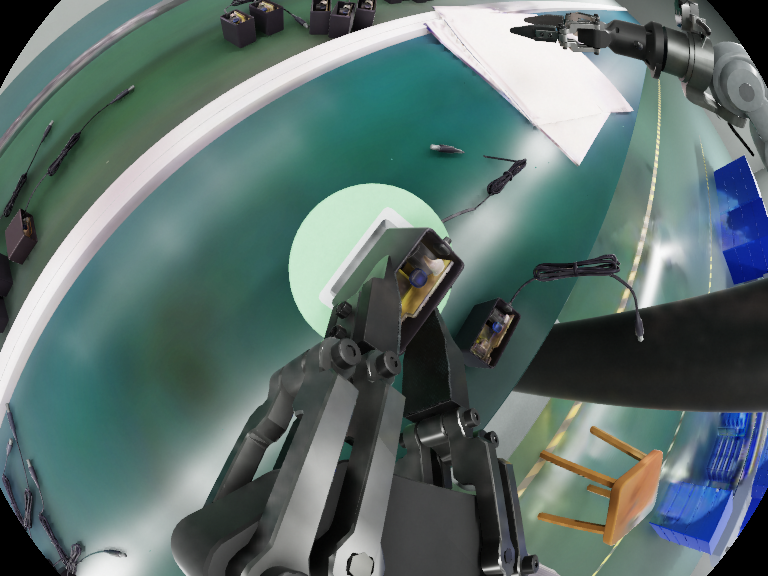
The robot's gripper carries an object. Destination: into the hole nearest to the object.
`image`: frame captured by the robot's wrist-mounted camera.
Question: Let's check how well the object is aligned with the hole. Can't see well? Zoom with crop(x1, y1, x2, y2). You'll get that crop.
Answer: crop(270, 190, 470, 390)
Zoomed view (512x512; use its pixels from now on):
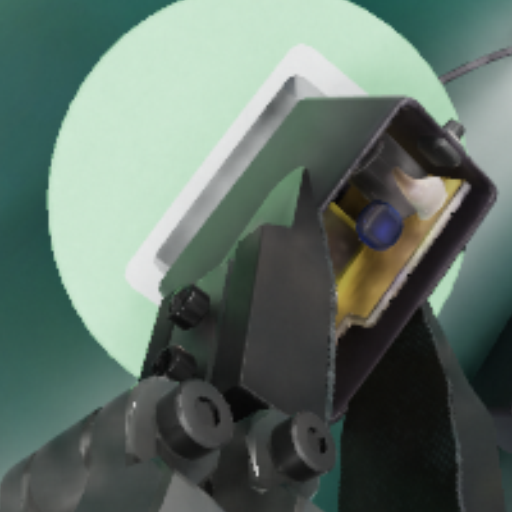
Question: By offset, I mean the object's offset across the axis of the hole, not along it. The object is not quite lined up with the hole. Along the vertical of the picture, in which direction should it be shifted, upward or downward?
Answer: Upward
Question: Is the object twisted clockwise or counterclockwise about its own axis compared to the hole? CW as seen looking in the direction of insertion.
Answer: clockwise
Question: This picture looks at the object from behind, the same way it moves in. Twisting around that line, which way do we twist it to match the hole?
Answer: Counterclockwise.
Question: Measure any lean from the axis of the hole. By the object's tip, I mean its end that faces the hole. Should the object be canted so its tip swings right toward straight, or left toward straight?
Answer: Right
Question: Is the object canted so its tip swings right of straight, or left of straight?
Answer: Left
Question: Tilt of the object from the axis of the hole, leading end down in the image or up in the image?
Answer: up
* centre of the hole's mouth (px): (273,204)
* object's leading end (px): (275,227)
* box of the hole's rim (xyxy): [148, 69, 391, 337]
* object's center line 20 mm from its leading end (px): (317,243)
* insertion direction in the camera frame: [-0.24, -0.14, 0.96]
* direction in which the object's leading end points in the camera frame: [-0.40, -0.17, 0.90]
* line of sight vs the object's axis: 24 degrees
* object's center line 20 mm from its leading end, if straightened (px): (300,240)
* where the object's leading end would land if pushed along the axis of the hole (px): (265,222)
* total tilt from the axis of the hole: 9 degrees
